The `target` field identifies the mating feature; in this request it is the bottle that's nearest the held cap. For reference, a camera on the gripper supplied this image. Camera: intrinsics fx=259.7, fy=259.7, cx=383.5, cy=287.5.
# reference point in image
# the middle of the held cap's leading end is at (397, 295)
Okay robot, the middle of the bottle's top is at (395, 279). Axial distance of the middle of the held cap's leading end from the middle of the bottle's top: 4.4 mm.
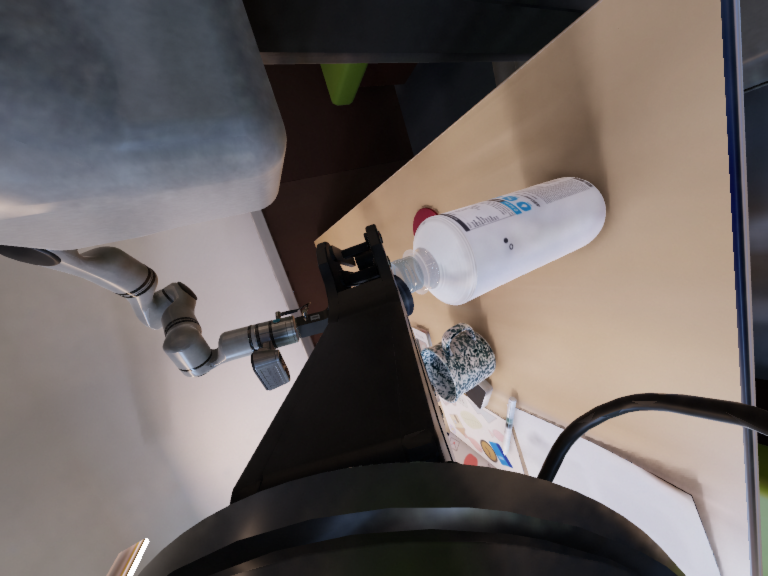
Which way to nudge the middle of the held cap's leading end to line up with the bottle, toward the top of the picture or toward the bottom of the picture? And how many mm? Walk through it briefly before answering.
Leading end at (397, 295), bottle at (395, 279)
Gap along the axis ≈ 4.4 mm
Pushed straight on, it lands at (403, 292)
Its miss has a component of 15.0 px toward the bottom of the picture
Scale that way ≈ 1.49 px/mm
Offset = 15.0 / 1.49 = 10.1 mm
=> 10.1 mm up
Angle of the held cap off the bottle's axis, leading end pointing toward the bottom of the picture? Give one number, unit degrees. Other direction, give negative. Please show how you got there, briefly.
Leading end at (397, 295)
10 mm back along its center line: (386, 301)
If it were straight, that would be at (384, 300)
The difference has a component of 1.4 px toward the bottom of the picture
At about 1.56 px/mm, that's 1.4 / 1.56 = 0.9 mm
Its back end leans asin(0.9 / 10) = 5° that way, so its leading end points toward the top of the picture
=> -5
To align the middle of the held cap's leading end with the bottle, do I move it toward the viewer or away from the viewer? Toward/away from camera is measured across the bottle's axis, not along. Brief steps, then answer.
Leading end at (397, 295), bottle at (395, 279)
Gap along the axis ≈ 4.4 mm
Pushed straight on, it lands at (403, 292)
Its miss has a component of 2.5 px toward the viewer
Scale that way ≈ 0.64 px/mm
Offset = 2.5 / 0.64 = 3.9 mm
=> away
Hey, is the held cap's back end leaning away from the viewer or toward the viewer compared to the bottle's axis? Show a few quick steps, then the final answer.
If it were straight, the held cap would be seen about 66° from end-on
It's seen about 58° from end-on
Its back end leans 66 - 58 = 8° toward the viewer, so its leading end points away from the viewer
=> toward
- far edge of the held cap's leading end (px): (387, 299)
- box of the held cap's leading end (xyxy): [383, 273, 414, 316]
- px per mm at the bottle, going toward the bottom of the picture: 1.5
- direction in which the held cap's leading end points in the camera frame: [0.77, -0.40, 0.49]
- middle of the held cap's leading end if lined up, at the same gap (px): (390, 281)
